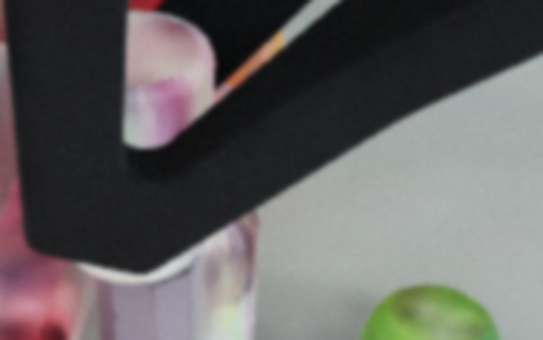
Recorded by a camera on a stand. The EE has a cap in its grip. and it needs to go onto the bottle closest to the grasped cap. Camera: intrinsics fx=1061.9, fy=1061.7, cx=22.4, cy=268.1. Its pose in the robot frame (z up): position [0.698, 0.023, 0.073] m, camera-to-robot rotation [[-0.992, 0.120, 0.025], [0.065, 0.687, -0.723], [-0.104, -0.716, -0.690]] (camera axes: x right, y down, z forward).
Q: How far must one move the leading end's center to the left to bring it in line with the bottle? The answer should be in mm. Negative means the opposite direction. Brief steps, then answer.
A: Leading end at [132, 238], bottle at [147, 250]
Gap along the axis ≈ 2.6 mm
Pushed straight on, it lands at [133, 254]
Its miss has a component of 14.1 px to the left
Scale that way ≈ 8.4 px/mm
Offset = 14.1 / 8.4 = 1.7 mm
Final answer: -1.7

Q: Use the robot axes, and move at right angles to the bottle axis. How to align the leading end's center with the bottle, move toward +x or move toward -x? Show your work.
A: Move to the right ≈ 1.7 mm, along [-0.99, 0.12, 0.00]
Move away from the viewer ≈ 0.6 mm, along [-0.12, -0.99, 0.00]
x: 1.7 × -0.99 + 0.6 × -0.12 = -1.8 mm
Final answer: -x

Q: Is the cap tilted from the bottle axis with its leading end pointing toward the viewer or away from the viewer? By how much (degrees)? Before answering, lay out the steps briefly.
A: Leading end at [132, 238]
20 mm back along its center line: [131, 97]
If it were straight, that would be at [126, 98]
The difference has a component of 0.7 px away from the viewer
At about 5.54 px/mm, that's 0.7 / 5.54 = 0.1 mm
Its back end leans asin(0.1 / 20) = 0° that way
Final answer: 0°

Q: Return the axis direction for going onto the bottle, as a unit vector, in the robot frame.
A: [0.00, 0.00, -1.00]

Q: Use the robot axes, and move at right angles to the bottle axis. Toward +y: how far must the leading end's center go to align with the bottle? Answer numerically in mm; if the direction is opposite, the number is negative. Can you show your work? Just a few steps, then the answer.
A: Move to the right ≈ 1.7 mm, along [-0.99, 0.12, 0.00]
Move away from the viewer ≈ 0.6 mm, along [-0.12, -0.99, 0.00]
y: 1.7 × 0.12 + 0.6 × -0.99 = -0.4 mm
Final answer: -0.4

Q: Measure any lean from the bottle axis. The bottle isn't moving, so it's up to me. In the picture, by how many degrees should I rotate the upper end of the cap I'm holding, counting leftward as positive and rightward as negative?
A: 2°

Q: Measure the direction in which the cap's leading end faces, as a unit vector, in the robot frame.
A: [0.03, 0.00, -1.00]

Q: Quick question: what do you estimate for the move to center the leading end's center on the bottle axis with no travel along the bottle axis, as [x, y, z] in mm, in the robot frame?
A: [-1.7, -0.4, 0.0]

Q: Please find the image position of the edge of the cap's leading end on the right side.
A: [204, 236]

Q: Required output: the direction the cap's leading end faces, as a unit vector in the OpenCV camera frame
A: [0.07, 0.72, 0.69]

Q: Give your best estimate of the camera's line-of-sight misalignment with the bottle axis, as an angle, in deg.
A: 47

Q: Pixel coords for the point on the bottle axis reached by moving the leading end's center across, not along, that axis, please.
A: [146, 234]
